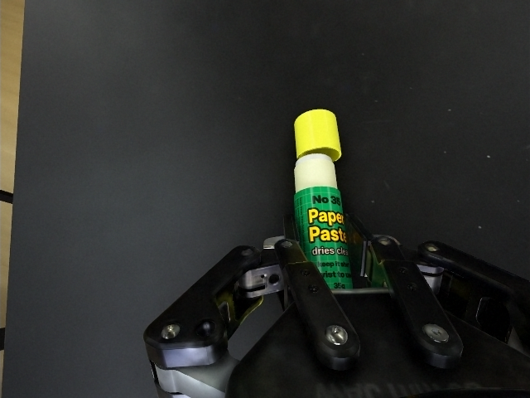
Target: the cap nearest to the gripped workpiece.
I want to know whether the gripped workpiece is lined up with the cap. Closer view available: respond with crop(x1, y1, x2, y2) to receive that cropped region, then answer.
crop(200, 130, 410, 340)
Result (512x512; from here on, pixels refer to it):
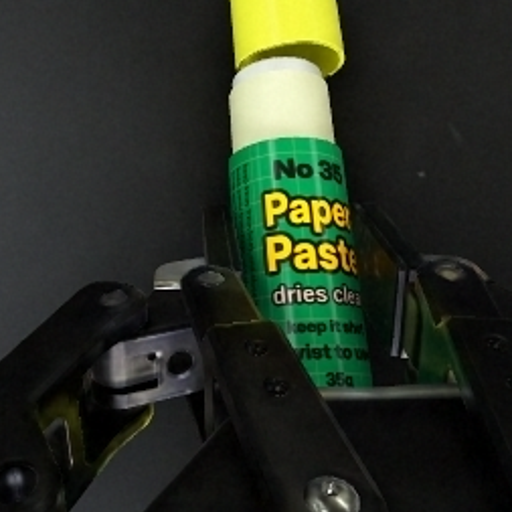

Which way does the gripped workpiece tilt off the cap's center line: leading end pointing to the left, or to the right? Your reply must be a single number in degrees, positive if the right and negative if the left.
1

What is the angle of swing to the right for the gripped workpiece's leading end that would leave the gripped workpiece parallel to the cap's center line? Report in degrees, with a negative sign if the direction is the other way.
-1

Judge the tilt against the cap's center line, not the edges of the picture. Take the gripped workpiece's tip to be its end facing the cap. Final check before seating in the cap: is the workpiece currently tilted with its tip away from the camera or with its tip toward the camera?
It is tilted with its tip 4° away from the camera.

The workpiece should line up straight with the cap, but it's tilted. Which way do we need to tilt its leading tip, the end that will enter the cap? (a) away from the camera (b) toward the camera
b
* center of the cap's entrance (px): [289, 67]
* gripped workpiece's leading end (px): [276, 78]
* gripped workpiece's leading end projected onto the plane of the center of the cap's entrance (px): [274, 66]
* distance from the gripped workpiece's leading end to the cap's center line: 4 mm
